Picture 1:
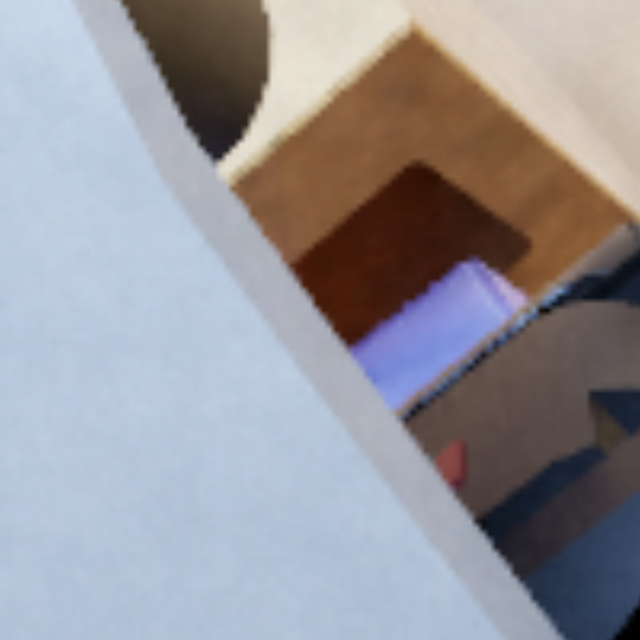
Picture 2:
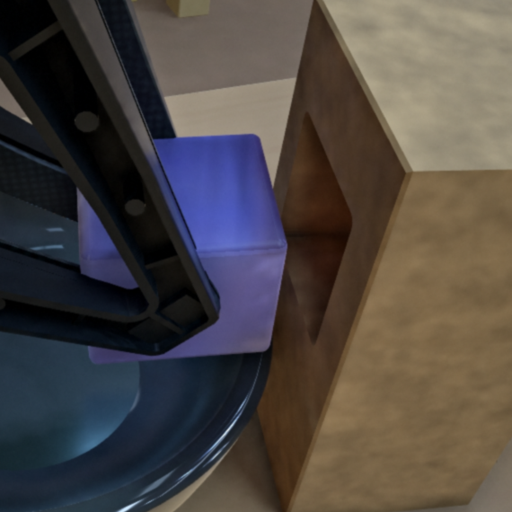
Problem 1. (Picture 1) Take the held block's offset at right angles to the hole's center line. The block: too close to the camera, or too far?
Too far

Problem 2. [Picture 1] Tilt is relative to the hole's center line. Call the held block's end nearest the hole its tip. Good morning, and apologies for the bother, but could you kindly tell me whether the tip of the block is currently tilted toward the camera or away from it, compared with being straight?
Toward

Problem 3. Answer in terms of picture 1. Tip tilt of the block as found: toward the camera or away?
As found, the tip is tilted 4.4° toward the camera.

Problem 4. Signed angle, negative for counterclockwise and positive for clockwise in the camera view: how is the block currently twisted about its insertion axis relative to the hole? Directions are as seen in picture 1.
3.3°
